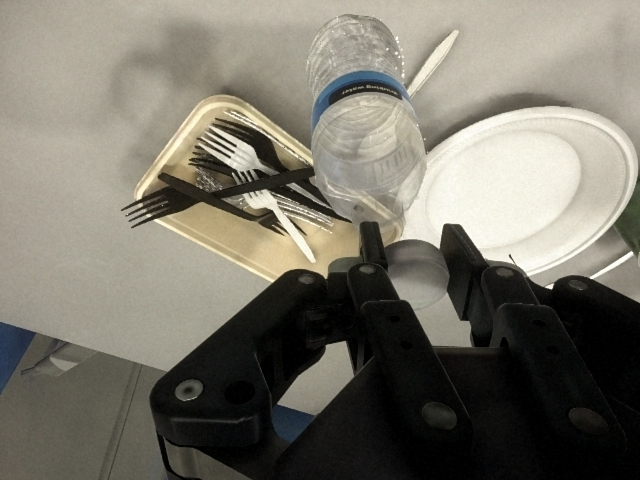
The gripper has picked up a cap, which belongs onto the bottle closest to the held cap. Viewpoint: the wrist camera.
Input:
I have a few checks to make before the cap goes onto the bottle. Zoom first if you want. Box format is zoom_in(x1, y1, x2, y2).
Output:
zoom_in(320, 160, 460, 300)
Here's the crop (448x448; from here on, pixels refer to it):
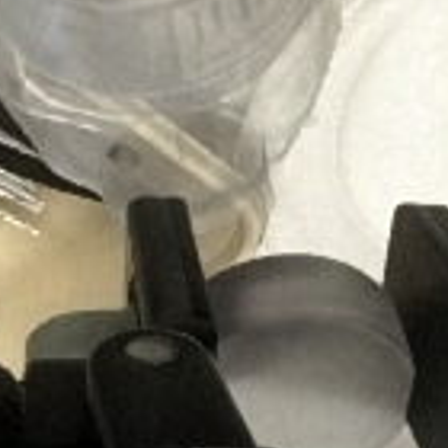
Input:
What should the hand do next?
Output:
Tilt the cap's rear end 6° further from the camera, pivoting on its leading end. Move the cap 8.8 mm to the left and 2.4 mm further from the camera. Then push it straight on.
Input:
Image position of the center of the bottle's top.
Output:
(189, 218)
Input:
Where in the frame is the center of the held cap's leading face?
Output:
(279, 338)
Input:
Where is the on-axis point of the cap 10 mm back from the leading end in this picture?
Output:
(291, 395)
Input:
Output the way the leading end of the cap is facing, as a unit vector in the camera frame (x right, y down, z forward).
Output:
[0.01, -0.64, 0.77]
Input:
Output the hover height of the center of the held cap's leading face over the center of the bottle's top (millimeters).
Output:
26.8 mm
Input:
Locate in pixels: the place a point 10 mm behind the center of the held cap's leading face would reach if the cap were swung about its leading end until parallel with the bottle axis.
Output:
(292, 401)
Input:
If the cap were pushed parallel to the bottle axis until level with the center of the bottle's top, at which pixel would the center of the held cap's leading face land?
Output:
(248, 194)
